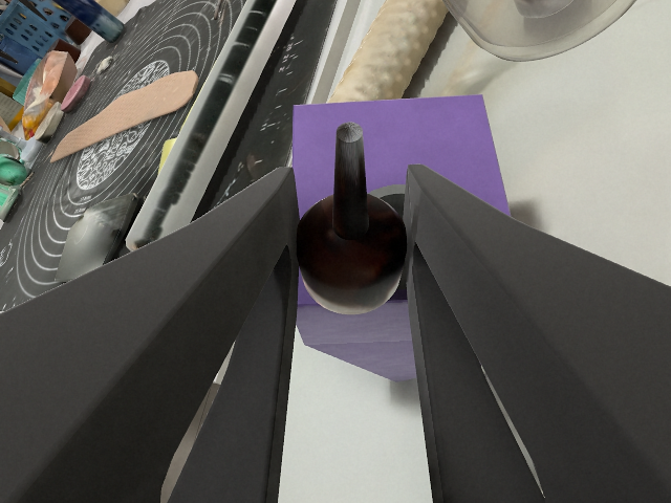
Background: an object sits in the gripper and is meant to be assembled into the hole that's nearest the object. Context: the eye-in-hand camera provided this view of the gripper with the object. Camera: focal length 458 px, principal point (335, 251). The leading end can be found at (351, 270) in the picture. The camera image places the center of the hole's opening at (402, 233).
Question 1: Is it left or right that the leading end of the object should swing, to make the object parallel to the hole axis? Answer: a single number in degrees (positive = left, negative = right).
-1

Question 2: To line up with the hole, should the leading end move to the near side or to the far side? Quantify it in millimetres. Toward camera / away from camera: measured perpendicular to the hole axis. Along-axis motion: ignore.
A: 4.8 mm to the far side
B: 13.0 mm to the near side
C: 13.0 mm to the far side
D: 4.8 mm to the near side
C

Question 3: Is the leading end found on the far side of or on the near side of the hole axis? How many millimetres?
13.0 mm to the near side

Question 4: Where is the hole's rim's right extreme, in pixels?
(452, 237)

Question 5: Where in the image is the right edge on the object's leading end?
(400, 274)

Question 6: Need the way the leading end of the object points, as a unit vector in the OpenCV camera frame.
[0.04, 0.45, 0.89]

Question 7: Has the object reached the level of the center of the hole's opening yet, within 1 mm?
no

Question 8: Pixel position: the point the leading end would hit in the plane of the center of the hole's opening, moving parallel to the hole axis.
(351, 282)
